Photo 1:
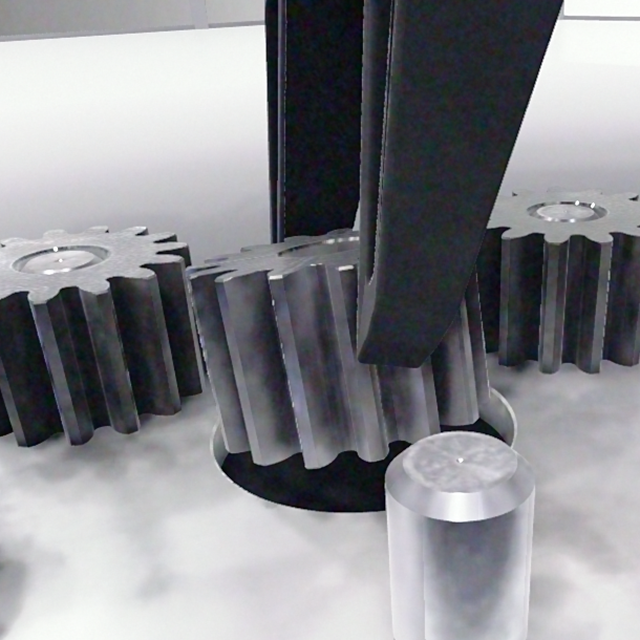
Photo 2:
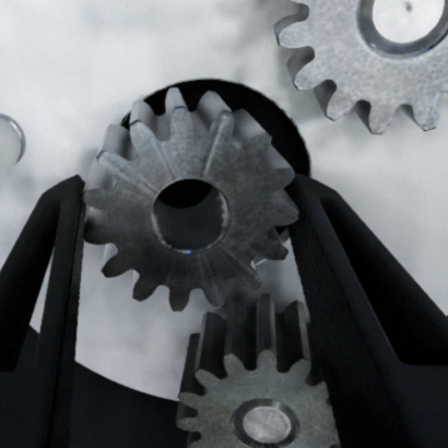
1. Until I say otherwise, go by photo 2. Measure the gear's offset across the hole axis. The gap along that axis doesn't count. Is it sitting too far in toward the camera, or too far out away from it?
Too far in toward the camera
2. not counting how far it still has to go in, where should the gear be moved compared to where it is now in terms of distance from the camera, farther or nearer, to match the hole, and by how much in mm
farther, 1 mm
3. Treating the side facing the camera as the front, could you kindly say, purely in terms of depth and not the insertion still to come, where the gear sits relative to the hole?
In front of it
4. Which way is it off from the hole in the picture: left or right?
Left
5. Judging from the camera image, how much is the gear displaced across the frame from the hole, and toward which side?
6 mm toward the left
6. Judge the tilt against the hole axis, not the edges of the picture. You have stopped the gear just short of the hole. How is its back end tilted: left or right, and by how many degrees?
Right, 9°
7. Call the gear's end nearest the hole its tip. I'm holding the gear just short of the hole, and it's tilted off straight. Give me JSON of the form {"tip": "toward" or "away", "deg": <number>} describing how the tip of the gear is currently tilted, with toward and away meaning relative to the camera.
{"tip": "away", "deg": 5}
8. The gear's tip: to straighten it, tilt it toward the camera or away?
Toward, by 5°.
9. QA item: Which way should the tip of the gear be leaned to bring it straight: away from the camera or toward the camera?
The tip should be leaned 5° toward the camera.
